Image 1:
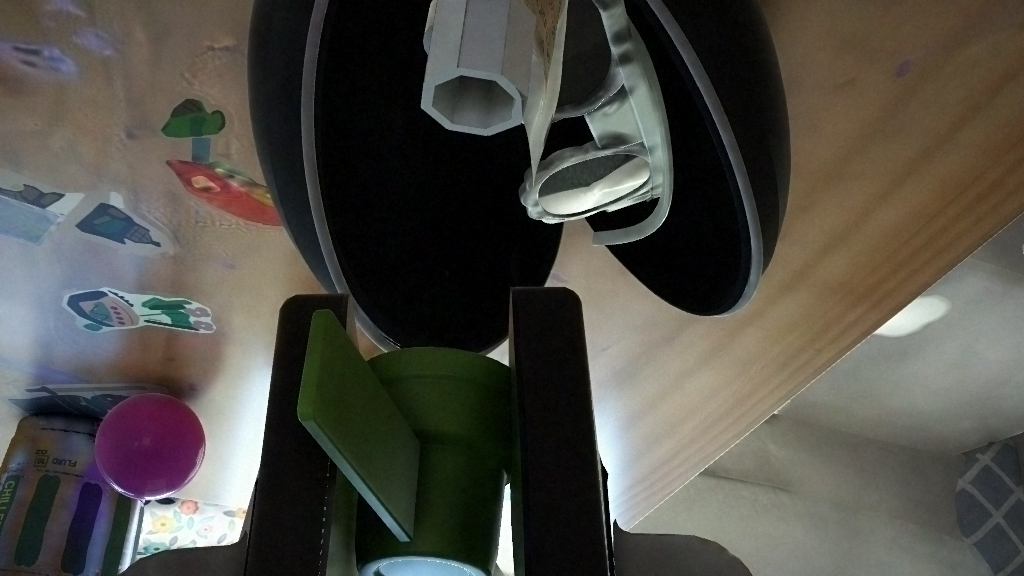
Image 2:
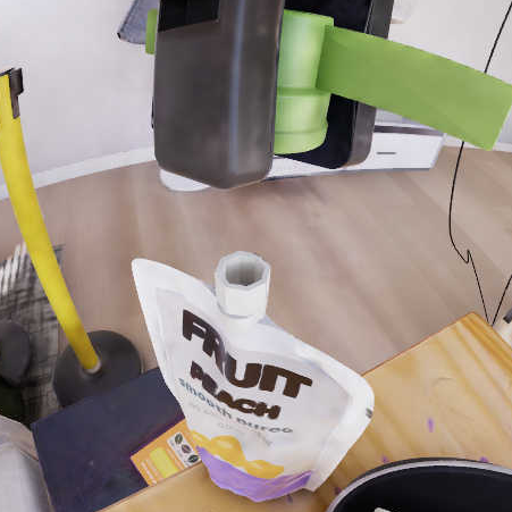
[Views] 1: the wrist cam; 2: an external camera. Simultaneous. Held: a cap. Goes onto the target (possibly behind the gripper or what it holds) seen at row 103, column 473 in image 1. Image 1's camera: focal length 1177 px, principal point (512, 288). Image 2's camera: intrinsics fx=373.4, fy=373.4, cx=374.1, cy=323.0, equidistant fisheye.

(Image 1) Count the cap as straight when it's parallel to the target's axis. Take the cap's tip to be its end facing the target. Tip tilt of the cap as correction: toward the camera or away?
As correction, the tip should be tilted 4.0° toward the camera.
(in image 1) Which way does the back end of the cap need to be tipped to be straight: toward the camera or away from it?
The back end needs to be tipped away from the camera.
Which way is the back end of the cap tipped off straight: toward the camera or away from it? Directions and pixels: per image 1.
The back end is tipped toward the camera.
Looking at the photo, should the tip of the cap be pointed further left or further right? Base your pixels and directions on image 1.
It should be pointed further right.
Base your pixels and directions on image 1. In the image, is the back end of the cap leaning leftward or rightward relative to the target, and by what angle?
Rightward, 1.5°
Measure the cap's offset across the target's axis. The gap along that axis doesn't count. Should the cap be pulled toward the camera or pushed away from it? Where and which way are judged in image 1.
pulled
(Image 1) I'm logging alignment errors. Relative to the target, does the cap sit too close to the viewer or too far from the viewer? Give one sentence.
It sits too far from the viewer.
